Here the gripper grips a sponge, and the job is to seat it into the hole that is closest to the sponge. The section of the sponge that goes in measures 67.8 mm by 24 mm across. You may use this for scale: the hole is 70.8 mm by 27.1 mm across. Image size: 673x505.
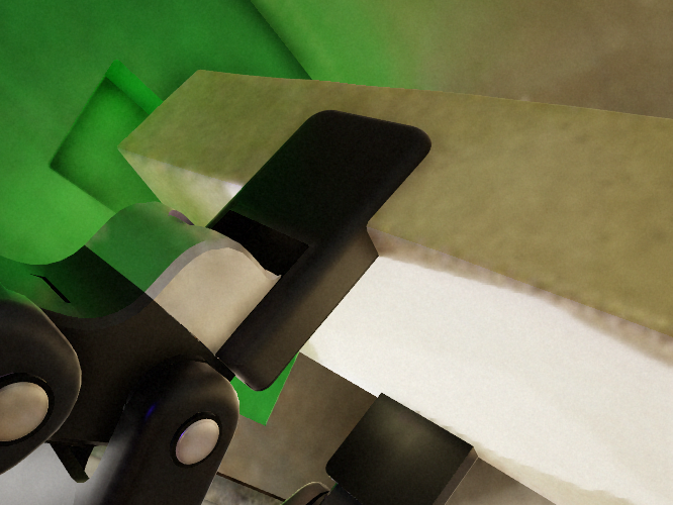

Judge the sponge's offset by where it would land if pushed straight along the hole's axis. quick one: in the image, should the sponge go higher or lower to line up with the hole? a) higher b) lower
a

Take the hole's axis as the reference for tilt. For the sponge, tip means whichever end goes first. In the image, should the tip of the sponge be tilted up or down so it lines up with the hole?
down

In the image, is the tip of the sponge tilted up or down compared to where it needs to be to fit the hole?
up

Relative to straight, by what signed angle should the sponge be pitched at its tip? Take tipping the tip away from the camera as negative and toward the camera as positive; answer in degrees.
+2°

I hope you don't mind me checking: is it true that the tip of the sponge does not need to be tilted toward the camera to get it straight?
No

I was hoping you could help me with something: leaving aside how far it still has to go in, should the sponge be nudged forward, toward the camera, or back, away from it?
forward

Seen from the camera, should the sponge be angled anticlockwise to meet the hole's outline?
Yes
